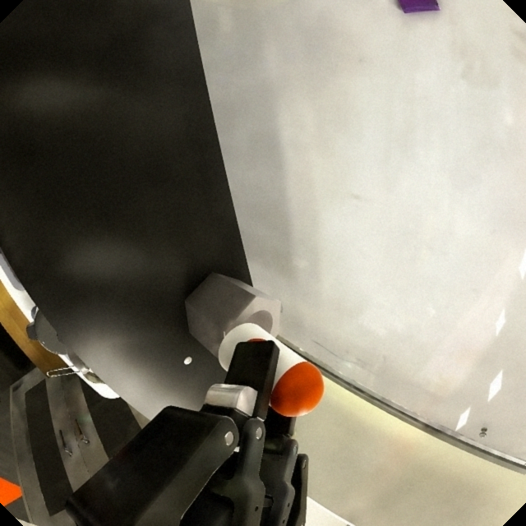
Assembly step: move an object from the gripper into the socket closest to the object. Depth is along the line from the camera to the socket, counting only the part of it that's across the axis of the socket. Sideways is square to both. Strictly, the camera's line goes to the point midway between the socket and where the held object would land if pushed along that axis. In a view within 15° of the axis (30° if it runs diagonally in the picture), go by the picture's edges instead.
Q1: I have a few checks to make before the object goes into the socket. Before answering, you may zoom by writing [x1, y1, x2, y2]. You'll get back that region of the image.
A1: [140, 210, 380, 450]
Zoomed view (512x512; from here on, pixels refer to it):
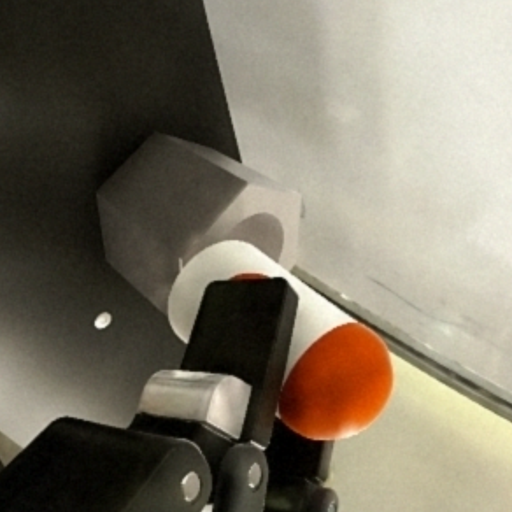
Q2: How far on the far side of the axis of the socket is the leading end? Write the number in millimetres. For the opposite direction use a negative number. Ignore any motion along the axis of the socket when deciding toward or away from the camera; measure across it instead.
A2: -14.2
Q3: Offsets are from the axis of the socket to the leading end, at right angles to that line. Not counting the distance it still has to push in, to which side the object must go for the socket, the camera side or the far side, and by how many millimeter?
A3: To the far side, 14.2 mm.
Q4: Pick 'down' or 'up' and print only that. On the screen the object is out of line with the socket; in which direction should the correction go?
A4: up
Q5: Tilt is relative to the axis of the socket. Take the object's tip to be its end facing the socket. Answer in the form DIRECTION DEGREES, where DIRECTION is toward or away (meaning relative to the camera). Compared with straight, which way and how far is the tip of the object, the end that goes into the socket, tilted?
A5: away 11
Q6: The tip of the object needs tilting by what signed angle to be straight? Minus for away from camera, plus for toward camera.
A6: +11°
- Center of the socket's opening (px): (246, 262)
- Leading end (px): (218, 293)
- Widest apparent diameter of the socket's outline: 109 px
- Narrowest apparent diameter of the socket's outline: 60 px
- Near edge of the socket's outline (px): (220, 241)
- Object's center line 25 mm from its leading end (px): (274, 337)
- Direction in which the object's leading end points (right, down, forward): [-0.61, -0.20, 0.77]
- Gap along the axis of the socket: 7.8 mm
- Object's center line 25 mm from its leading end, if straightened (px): (283, 340)
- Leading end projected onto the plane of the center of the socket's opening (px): (200, 279)
